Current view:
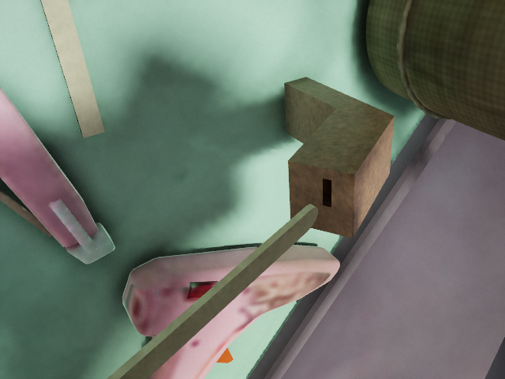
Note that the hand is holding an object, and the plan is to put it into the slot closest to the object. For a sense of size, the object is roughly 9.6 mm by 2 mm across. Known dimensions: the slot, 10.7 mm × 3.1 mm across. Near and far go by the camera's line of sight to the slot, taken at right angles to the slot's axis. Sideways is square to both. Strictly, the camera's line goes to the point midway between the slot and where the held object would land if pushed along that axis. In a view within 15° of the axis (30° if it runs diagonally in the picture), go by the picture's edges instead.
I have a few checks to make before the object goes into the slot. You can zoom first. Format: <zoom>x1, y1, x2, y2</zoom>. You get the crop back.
<zoom>200, 160, 350, 310</zoom>
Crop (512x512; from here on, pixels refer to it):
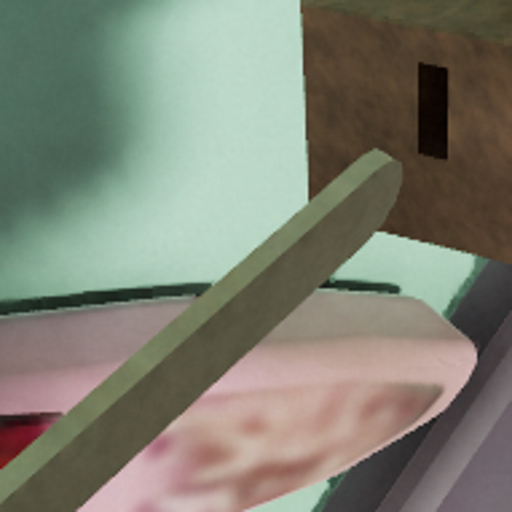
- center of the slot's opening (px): [432, 111]
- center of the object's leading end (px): [394, 173]
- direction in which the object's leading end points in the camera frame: [0.65, -0.49, 0.58]
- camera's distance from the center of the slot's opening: 16.4 cm
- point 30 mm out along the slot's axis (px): [305, 289]
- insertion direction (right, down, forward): [0.47, -0.50, 0.73]
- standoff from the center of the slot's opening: 1.37 cm
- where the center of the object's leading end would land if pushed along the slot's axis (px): [447, 98]
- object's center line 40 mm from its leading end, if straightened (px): [189, 461]

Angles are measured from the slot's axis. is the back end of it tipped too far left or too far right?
left

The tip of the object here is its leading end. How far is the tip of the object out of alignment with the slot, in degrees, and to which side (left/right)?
9.6 degrees, right

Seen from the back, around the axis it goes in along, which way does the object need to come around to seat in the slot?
Counterclockwise

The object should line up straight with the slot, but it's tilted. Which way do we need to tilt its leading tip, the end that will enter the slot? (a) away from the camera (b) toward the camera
a

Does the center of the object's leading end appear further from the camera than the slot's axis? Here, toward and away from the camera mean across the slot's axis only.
no

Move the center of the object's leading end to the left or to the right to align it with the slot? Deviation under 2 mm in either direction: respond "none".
none
